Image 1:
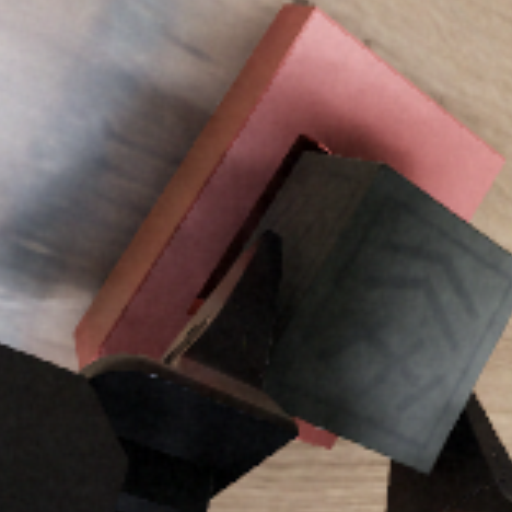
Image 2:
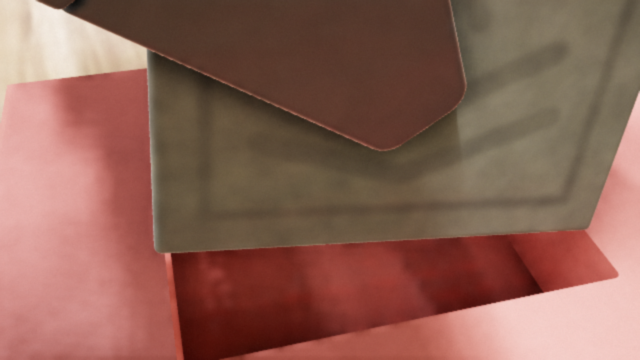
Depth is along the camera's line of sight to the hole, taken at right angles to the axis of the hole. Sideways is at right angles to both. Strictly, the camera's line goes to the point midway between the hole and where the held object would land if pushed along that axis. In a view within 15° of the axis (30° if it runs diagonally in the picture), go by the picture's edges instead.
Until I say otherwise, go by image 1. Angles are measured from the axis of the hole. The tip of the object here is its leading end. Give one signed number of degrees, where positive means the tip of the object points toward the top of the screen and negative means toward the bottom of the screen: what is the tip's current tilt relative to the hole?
-5
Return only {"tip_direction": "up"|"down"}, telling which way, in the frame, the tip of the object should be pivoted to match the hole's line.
{"tip_direction": "up"}
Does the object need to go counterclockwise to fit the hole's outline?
Yes
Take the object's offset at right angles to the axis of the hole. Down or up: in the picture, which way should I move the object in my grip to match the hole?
up
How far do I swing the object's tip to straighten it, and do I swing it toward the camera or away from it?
9°, toward the camera
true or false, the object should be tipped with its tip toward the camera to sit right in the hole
true
